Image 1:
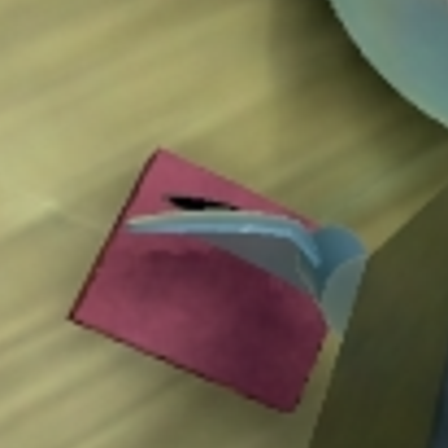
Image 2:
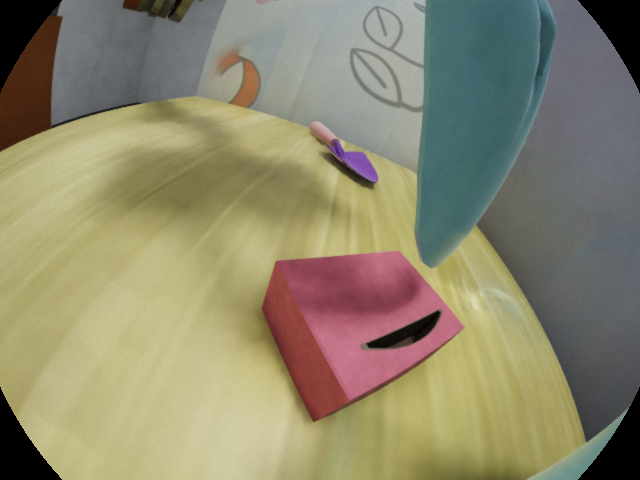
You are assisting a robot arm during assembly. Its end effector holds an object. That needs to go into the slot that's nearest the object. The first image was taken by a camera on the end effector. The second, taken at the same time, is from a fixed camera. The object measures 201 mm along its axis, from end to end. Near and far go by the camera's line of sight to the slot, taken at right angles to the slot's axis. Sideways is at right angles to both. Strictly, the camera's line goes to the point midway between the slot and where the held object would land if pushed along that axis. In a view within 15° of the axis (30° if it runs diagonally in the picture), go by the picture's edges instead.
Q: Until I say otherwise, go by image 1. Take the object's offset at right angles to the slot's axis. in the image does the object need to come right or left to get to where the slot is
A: right
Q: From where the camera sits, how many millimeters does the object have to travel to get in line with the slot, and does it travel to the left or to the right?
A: 5 mm, to the right
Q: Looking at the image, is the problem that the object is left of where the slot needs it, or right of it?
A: It's left of it.
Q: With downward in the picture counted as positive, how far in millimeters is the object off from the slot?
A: +9 mm
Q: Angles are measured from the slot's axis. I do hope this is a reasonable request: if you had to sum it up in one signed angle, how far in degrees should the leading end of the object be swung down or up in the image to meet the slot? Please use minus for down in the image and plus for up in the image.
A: -5°
